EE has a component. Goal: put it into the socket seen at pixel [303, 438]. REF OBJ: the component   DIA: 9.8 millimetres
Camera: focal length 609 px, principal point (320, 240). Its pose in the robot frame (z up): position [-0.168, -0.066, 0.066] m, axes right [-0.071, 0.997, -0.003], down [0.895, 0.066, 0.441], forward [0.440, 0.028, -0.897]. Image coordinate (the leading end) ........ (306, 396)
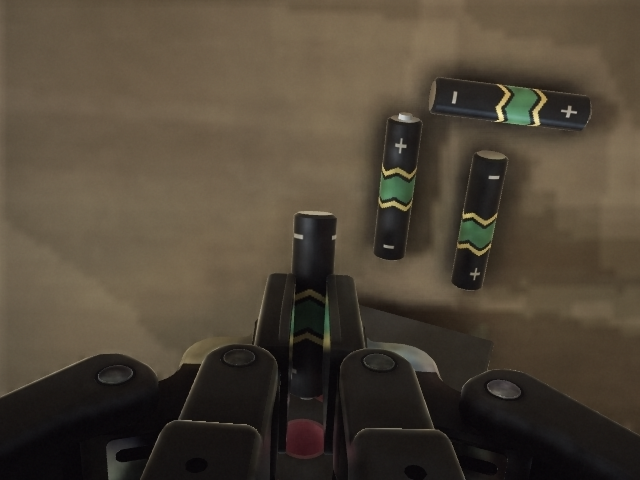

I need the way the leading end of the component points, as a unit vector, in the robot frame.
[0.95, 0.02, 0.30]
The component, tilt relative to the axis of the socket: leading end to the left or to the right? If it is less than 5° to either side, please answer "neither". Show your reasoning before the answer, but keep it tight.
Leading end at (306, 396)
30 mm back along its center line: (312, 271)
If it were straight, that would be at (314, 286)
The difference has a component of 3.5 px to the left
At about 4.53 px/mm, that's 3.5 / 4.53 = 0.8 mm
Its tail end leans asin(0.8 / 30) = 2° that way, so its leading end points to the right
So: neither
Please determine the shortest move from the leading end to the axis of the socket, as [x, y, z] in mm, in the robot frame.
[0.0, -0.1, 7.2]
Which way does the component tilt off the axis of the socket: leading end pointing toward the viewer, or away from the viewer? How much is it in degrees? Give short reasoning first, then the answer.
If it were straight, the component would be seen about 49° from end-on
It's seen about 67° from end-on
Its tail end leans 67 - 49 = 18° away from the viewer, so its leading end points toward the viewer
So: toward, 18°
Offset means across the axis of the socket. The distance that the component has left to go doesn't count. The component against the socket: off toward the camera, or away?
away
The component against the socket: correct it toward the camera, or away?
toward the camera
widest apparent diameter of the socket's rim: 46 px
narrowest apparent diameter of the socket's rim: 34 px
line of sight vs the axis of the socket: 46°
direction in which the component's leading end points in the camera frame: [-0.05, 0.99, 0.15]
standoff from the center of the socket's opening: 5.9 mm
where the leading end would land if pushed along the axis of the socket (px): (304, 416)
